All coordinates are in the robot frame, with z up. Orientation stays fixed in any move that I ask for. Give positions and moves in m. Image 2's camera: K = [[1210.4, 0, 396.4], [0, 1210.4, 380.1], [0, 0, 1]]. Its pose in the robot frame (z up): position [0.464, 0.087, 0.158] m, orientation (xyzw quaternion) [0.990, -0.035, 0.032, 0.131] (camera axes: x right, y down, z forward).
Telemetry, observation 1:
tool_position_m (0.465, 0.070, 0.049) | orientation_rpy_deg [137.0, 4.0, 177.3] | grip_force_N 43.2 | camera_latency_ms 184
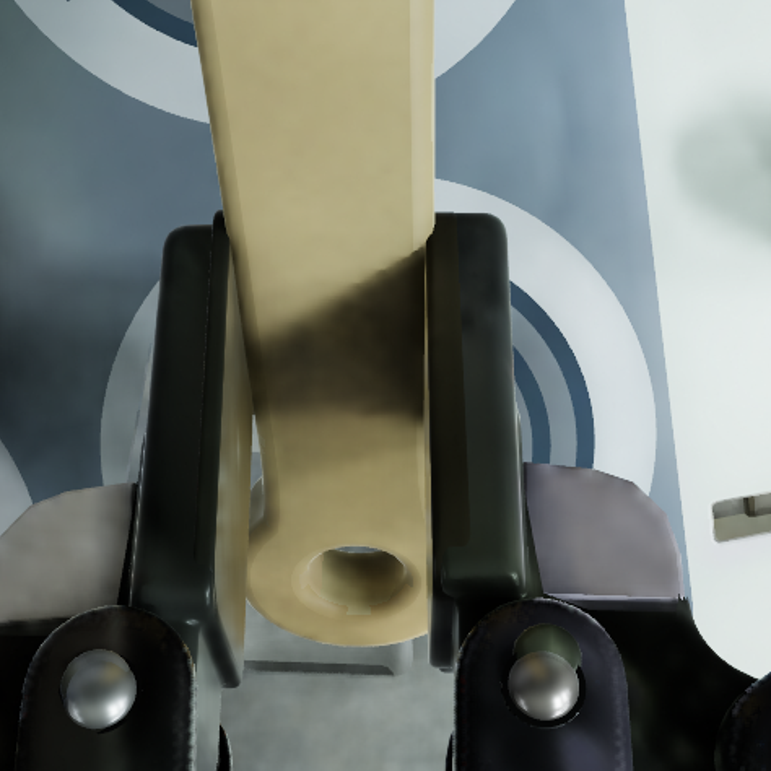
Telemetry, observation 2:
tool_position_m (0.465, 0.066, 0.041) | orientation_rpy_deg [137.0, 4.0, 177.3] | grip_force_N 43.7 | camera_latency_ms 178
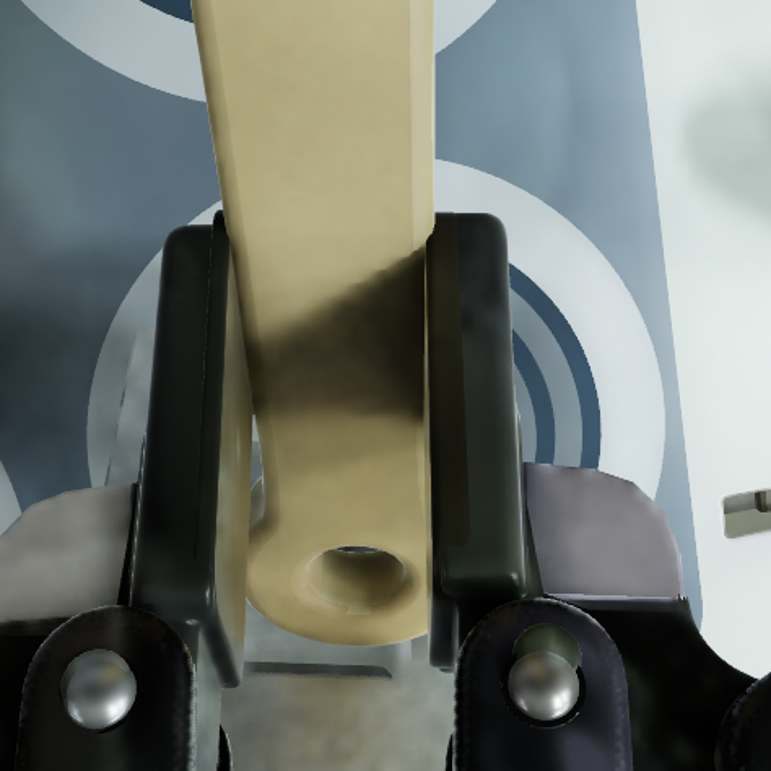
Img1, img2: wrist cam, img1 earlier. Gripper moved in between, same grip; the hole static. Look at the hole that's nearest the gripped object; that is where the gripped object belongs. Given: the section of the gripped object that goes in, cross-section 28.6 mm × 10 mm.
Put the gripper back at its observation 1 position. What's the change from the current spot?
(0.000, 0.004, 0.008)
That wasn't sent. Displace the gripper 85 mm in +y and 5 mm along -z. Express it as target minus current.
(0.000, 0.085, -0.005)
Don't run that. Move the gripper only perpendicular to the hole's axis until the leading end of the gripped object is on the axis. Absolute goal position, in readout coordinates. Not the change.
(0.455, 0.067, 0.041)
